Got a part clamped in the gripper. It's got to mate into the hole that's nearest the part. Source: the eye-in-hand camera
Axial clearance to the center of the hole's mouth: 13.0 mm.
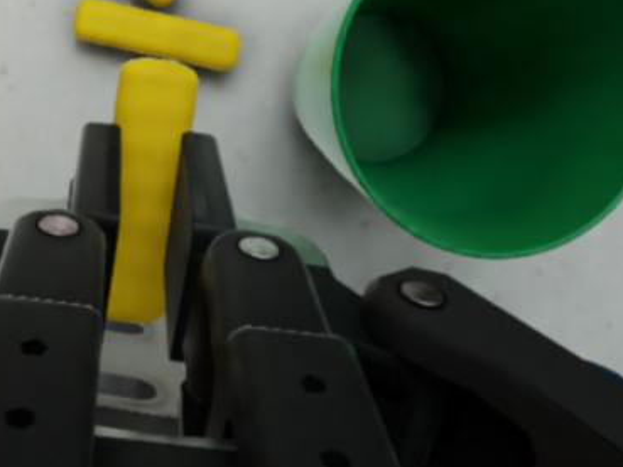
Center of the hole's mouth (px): (113, 384)
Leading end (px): (125, 319)
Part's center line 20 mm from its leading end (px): (141, 206)
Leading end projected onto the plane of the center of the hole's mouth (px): (113, 392)

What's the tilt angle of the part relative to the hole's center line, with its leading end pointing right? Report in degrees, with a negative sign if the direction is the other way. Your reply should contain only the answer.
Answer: 2

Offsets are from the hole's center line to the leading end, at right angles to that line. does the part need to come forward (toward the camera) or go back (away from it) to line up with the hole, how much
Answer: back, 3.8 mm

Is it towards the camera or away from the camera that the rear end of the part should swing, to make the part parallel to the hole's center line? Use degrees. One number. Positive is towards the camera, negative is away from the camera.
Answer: -4

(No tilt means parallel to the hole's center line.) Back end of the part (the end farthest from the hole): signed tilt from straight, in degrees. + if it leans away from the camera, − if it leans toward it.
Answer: -4°
